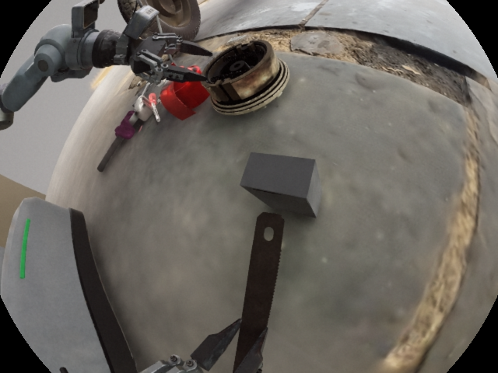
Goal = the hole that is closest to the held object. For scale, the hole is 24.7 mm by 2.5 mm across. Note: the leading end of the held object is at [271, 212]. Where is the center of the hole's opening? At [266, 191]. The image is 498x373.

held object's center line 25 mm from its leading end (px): [267, 243]
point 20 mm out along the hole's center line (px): [258, 216]
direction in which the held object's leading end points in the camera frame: [0.13, -0.99, 0.10]
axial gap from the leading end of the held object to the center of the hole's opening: 13.8 mm
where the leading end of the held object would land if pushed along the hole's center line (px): [276, 196]
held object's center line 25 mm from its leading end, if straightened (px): [262, 242]
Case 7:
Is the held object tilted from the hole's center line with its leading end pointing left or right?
left
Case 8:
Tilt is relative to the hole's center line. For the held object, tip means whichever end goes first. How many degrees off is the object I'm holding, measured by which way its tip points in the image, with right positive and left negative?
-10°
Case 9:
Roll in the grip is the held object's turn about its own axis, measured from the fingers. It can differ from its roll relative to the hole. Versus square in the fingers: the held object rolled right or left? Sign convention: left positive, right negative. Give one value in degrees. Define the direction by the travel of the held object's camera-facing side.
-3
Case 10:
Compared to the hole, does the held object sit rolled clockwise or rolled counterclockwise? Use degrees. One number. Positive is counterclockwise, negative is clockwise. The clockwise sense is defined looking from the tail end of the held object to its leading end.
-4
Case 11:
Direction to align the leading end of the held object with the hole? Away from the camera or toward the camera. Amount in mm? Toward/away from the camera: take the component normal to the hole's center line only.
Unclear from this view: somewhere between 13.0 mm toward and 3.0 mm away. A closer look or another angle would help.
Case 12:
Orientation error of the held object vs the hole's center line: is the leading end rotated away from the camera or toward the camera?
toward
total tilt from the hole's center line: 13°
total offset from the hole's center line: 11.3 mm
